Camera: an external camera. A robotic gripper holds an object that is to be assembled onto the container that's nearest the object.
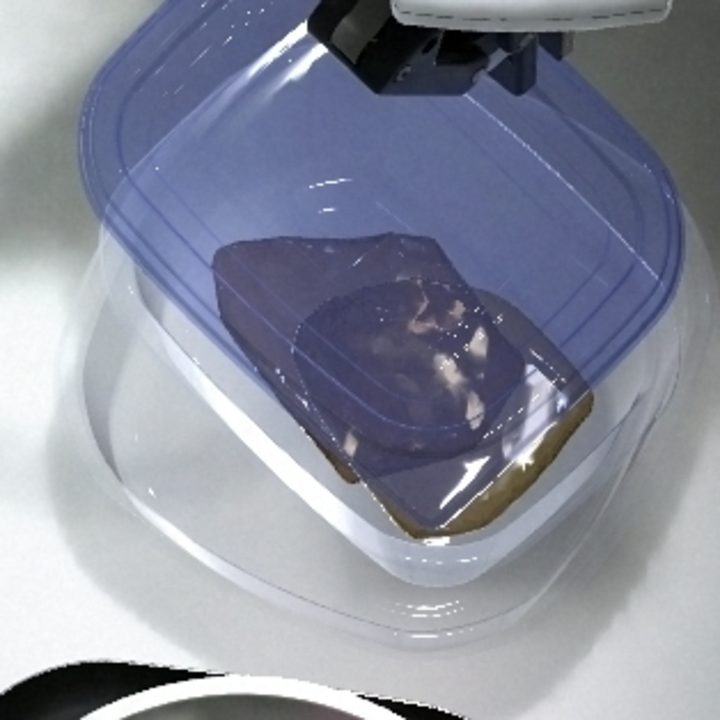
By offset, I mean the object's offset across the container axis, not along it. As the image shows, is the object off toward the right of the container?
No
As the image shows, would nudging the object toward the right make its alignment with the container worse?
No
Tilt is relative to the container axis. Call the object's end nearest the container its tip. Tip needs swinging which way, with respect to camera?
Toward the camera.
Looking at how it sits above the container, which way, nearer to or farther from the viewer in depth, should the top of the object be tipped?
Away from the viewer
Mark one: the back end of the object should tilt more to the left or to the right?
right
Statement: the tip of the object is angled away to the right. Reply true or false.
true
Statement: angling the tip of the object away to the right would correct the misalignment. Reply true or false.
false
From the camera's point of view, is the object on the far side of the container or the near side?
The far side
